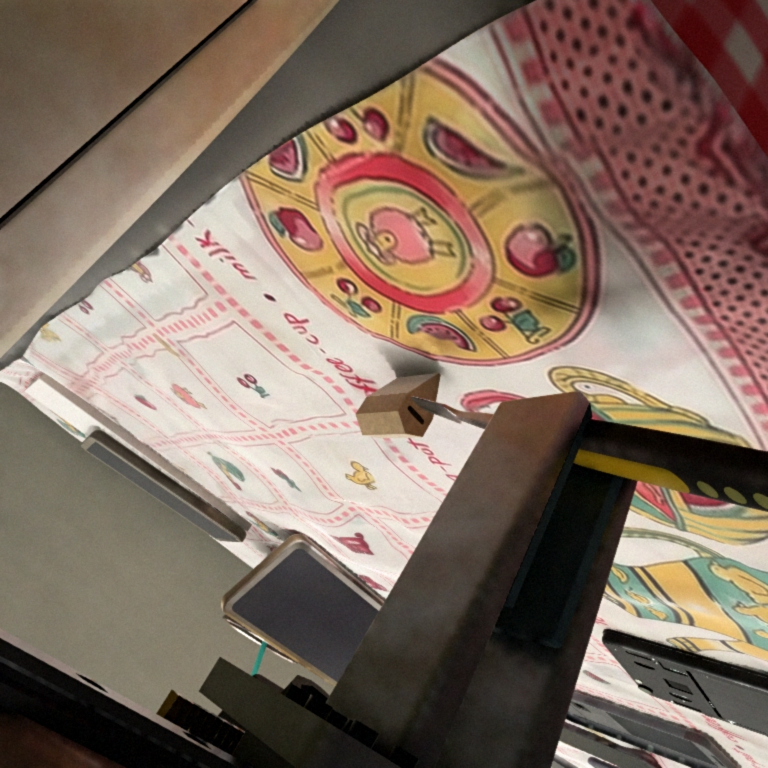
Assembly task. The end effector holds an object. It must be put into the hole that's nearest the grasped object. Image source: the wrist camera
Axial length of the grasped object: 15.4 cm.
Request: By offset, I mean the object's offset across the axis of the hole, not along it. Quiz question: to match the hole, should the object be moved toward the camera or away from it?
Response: Away from it

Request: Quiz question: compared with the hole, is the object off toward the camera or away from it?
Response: Toward it

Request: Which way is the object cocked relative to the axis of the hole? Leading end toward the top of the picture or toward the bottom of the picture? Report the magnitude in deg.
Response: up, 8°

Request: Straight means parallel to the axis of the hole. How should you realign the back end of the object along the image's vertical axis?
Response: Tilt it up

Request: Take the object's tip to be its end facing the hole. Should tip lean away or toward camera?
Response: toward

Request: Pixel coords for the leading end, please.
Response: [415, 402]

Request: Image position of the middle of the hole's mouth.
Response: [416, 415]

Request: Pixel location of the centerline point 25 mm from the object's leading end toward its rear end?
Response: [458, 411]

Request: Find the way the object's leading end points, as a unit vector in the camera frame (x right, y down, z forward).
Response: [-0.43, -0.07, 0.90]

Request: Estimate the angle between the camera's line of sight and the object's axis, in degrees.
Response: 29°

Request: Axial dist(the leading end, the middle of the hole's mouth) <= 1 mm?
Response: no

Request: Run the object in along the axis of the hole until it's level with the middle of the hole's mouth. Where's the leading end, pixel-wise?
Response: [405, 403]

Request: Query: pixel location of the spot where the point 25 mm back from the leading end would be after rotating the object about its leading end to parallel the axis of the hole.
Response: [473, 398]

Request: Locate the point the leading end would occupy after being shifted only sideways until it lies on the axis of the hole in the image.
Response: [426, 414]
